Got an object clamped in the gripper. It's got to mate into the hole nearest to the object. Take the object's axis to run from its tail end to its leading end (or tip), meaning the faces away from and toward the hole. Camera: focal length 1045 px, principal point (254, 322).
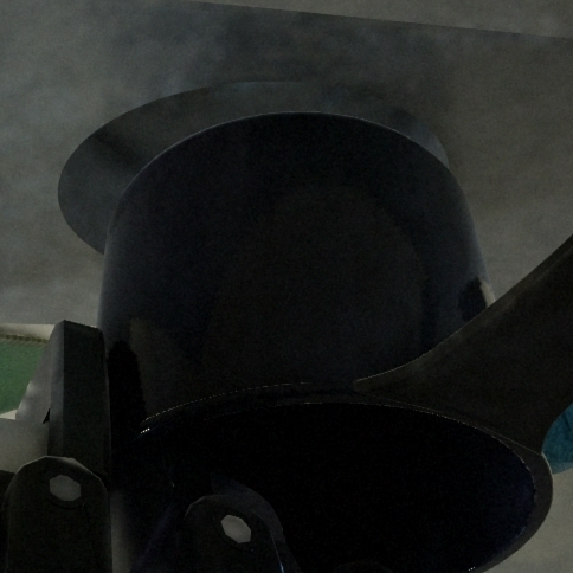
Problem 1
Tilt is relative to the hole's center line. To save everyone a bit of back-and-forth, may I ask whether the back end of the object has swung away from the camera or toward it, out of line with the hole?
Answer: Toward
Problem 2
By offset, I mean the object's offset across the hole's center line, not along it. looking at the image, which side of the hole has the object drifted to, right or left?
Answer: right
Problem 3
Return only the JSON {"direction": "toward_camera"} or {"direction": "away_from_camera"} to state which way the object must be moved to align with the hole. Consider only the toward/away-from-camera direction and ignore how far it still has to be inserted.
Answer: {"direction": "away_from_camera"}
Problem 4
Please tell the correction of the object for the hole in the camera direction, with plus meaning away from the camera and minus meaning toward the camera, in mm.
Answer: +2 mm
